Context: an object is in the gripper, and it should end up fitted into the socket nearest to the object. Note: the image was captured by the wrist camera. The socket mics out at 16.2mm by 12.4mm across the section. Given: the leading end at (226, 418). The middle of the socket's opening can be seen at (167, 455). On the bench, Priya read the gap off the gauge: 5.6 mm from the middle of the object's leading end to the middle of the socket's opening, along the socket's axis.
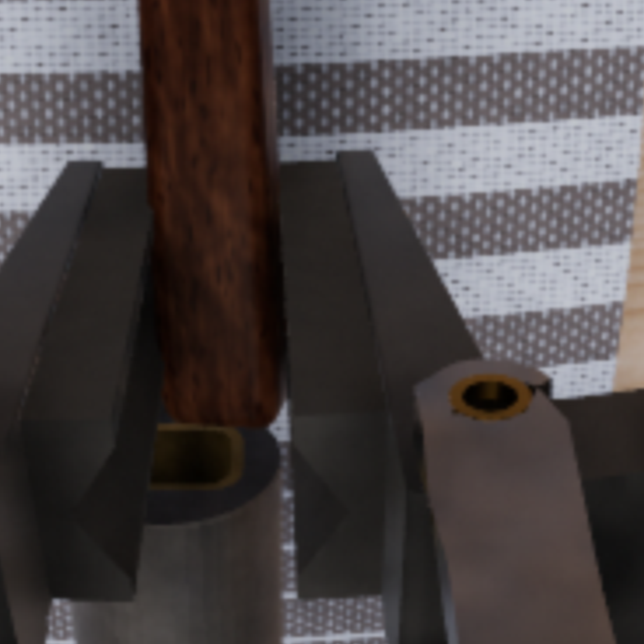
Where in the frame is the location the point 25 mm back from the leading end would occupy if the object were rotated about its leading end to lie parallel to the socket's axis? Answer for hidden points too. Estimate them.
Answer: (221, 237)
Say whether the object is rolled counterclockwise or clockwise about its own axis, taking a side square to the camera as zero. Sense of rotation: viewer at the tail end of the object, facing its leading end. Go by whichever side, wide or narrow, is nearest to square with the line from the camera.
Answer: Clockwise
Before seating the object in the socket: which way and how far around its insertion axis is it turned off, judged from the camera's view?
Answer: clockwise 14°
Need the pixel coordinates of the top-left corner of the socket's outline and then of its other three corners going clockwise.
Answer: (108, 428), (232, 428), (231, 484), (97, 483)
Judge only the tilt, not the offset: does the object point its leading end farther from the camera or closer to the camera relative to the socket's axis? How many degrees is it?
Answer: 8° closer
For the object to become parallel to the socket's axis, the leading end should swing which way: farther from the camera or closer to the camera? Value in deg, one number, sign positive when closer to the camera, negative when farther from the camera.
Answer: -8
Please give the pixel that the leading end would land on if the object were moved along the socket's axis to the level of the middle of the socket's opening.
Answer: (227, 453)
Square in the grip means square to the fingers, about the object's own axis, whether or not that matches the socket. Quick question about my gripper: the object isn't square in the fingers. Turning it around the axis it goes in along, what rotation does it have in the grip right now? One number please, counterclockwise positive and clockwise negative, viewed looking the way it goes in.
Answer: -13°
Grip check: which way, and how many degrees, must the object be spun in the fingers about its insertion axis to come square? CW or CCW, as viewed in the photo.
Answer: CCW 13°
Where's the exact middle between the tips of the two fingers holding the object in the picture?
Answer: (223, 246)
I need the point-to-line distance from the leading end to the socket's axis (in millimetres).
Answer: 8
